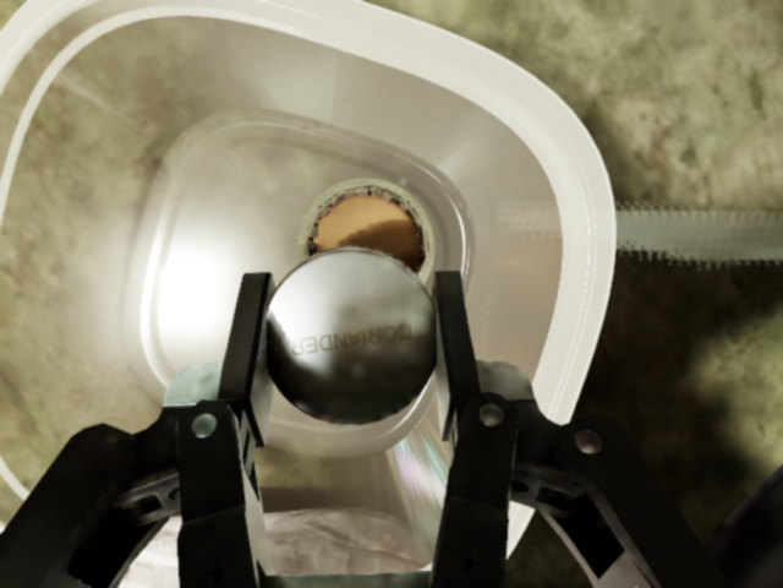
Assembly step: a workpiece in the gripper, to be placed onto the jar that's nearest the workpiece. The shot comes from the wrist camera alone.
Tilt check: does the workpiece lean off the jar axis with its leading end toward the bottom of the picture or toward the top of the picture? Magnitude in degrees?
down, 4°

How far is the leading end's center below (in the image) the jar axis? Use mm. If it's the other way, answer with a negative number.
20

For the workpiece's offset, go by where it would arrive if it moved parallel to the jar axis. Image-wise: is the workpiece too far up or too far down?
Too far down
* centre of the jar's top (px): [365, 252]
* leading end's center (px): [352, 329]
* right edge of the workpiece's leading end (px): [436, 329]
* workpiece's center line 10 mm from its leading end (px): [351, 335]
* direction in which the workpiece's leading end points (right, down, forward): [-0.03, -0.09, 1.00]

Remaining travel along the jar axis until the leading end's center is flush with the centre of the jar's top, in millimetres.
Unclear when looking along the axis: roughly 4 to 21 mm. A side view would help.
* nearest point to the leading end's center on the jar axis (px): [365, 255]
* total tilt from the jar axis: 4°
